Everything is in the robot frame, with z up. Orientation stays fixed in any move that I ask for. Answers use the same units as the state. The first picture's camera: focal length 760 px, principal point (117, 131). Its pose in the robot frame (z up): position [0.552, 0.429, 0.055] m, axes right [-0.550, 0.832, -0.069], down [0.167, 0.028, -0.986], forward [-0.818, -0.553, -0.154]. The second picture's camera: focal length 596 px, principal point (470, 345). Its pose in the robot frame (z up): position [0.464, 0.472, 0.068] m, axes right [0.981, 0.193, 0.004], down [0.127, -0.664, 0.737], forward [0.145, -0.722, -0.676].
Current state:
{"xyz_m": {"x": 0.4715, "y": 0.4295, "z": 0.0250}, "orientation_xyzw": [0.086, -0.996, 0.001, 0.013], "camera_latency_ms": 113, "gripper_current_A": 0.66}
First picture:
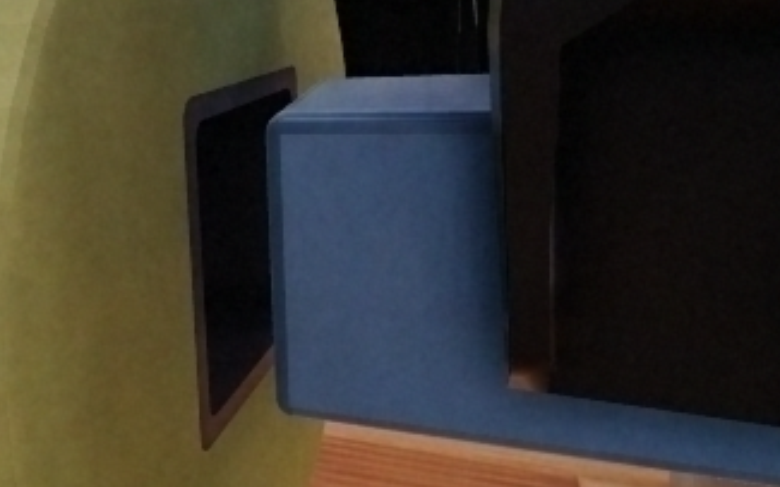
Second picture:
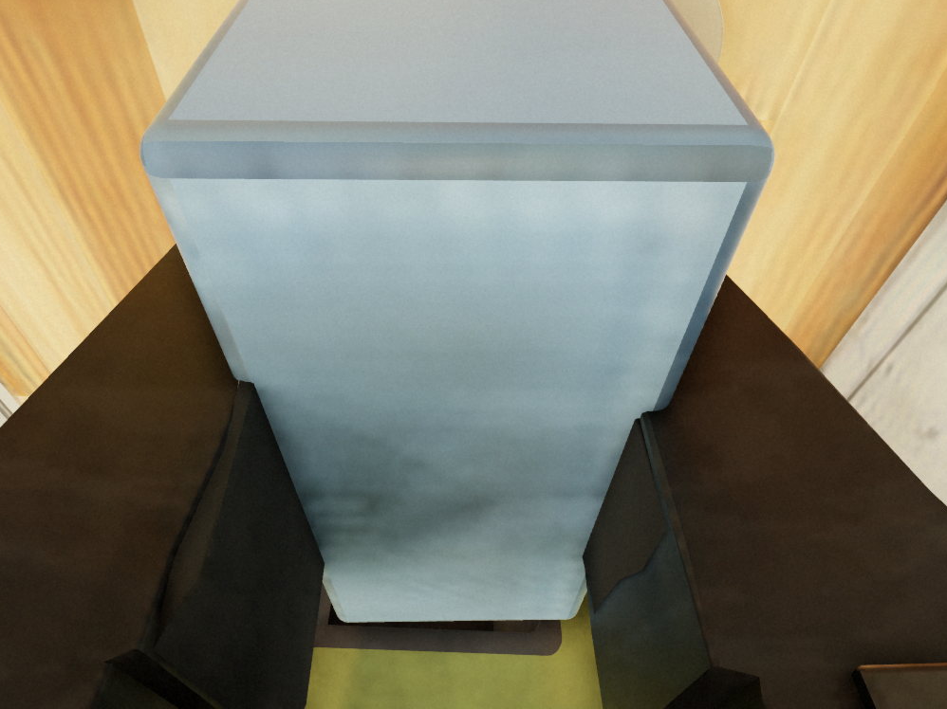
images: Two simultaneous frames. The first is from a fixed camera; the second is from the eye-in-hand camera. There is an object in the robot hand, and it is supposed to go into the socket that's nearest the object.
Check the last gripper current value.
0.66 A

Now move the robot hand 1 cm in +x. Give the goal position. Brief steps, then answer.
Now at {"x": 0.4715, "y": 0.4295, "z": 0.0250}
Move by {"x": 0.0100, "y": 0.0000, "z": 0.0000}
x: 0.4715 + 0.0100 = 0.4815
y: 0.4295 + 0.0000 = 0.4295
z: 0.0250 + 0.0000 = 0.0250
So: {"x": 0.4815, "y": 0.4295, "z": 0.0250}

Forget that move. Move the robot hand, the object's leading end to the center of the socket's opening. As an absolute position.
{"x": 0.4686, "y": 0.4235, "z": 0.0227}
